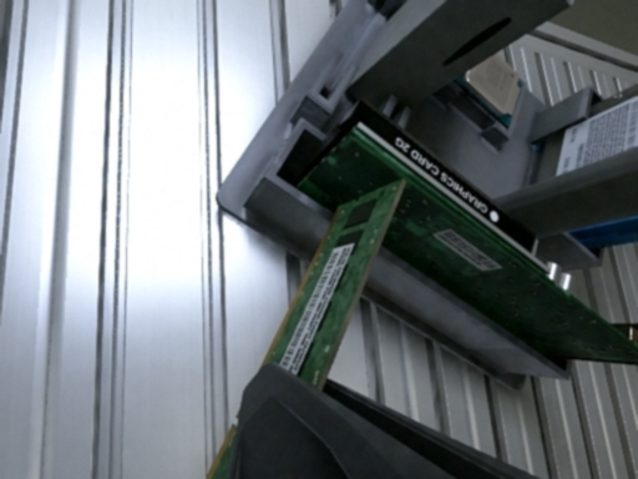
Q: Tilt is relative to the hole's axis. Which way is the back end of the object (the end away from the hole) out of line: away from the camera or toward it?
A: Toward it
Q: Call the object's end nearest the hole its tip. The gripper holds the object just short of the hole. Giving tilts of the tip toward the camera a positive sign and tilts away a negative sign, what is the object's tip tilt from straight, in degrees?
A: -2°
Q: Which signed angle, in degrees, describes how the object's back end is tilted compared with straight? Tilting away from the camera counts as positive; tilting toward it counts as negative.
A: -2°
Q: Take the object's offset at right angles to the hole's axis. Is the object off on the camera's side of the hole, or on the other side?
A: the camera's side
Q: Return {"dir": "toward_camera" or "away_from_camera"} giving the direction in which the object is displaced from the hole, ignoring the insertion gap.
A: {"dir": "toward_camera"}
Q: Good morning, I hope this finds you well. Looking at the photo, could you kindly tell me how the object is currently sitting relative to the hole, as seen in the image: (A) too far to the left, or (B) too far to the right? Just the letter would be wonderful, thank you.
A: A
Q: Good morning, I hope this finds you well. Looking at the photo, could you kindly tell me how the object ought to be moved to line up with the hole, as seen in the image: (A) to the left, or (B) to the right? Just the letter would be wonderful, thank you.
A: B
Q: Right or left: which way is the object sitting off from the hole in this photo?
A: left
